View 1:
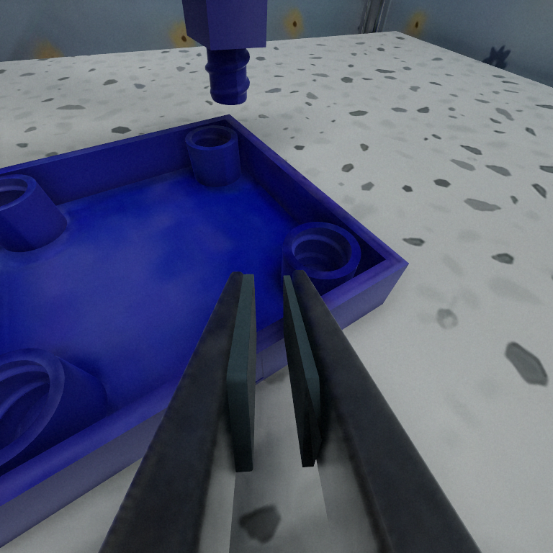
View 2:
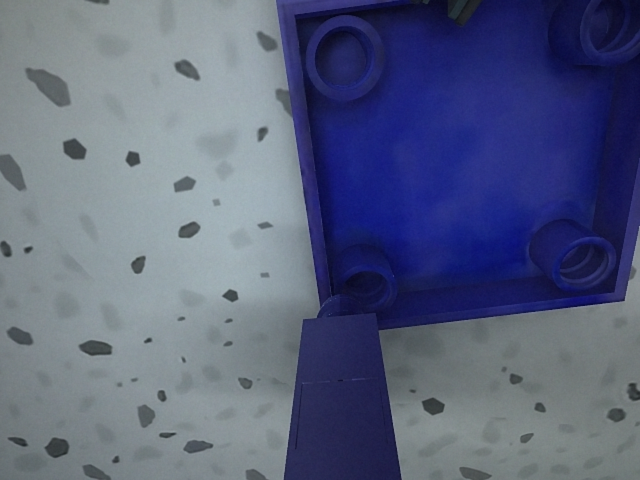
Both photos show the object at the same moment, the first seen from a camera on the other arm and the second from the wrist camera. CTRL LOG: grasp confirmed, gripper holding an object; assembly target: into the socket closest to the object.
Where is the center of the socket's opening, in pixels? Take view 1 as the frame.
[211, 137]
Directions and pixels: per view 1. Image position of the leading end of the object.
[229, 98]
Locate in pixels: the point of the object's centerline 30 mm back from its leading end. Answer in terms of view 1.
[225, 29]
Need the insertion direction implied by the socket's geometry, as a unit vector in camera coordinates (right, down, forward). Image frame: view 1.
[-0.01, 0.60, 0.80]
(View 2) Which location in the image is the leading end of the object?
[342, 312]
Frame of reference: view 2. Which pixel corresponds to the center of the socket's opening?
[366, 292]
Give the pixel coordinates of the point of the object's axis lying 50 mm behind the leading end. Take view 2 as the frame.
[344, 387]
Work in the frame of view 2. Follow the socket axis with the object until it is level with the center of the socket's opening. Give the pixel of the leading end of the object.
[339, 290]
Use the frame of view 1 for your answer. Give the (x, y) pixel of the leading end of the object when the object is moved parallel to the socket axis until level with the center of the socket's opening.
[233, 133]
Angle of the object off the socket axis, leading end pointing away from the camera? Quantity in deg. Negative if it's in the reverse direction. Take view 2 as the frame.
+0.9
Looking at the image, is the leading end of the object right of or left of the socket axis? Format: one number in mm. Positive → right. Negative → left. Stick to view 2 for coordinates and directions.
-13.6
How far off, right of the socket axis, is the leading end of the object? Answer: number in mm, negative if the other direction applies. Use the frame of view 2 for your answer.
-13.6
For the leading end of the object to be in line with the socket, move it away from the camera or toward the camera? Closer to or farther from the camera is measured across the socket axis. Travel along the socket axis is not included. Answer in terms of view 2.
away
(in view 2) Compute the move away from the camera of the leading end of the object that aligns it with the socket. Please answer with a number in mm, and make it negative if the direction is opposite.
+3.7
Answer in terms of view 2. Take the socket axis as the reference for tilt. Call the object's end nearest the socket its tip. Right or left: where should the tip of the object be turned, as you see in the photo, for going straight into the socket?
left
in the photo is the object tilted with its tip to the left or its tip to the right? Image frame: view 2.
right
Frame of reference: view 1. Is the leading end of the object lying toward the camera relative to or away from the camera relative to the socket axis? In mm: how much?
away, 2.5 mm
